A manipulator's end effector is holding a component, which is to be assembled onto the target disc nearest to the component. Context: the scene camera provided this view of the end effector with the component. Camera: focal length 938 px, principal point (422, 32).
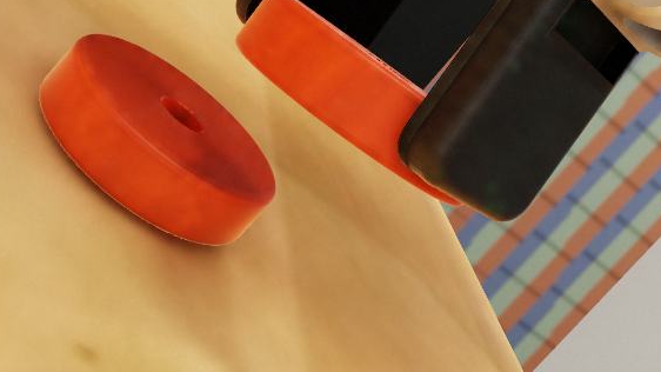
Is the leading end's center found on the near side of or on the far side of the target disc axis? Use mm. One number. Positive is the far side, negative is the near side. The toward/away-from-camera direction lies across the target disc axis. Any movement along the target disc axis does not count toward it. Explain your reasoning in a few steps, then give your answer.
Leading end at (347, 124), target disc at (183, 114)
Gap along the axis ≈ 18.7 mm
Pushed straight on, it lands at (254, 227)
Its miss has a component of 38.7 px to the near side
Scale that way ≈ 2.34 px/mm
Offset = 38.7 / 2.34 = 16.5 mm
=> -16.5
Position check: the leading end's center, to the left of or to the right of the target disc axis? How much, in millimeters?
right, 18.1 mm
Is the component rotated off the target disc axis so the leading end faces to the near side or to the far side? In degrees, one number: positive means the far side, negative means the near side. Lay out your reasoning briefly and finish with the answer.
Leading end at (347, 124)
10 mm back along its center line: (392, 62)
If it were straight, that would be at (397, 68)
The difference has a component of 1.3 px to the far side
At about 1.08 px/mm, that's 1.3 / 1.08 = 1.2 mm
Its back end leans asin(1.2 / 10) = 7° that way, so its leading end points to the near side
=> -7
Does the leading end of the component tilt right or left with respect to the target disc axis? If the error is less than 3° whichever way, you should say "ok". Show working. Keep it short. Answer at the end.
Leading end at (347, 124)
10 mm back along its center line: (392, 62)
If it were straight, that would be at (397, 68)
The difference has a component of 7.0 px left
At about 7.58 px/mm, that's 7.0 / 7.58 = 0.9 mm
Its back end leans asin(0.9 / 10) = 5° that way, so its leading end points right
=> right
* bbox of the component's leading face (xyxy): [231, 41, 460, 209]
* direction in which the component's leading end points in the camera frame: [-0.59, 0.81, -0.03]
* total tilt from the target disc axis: 9°
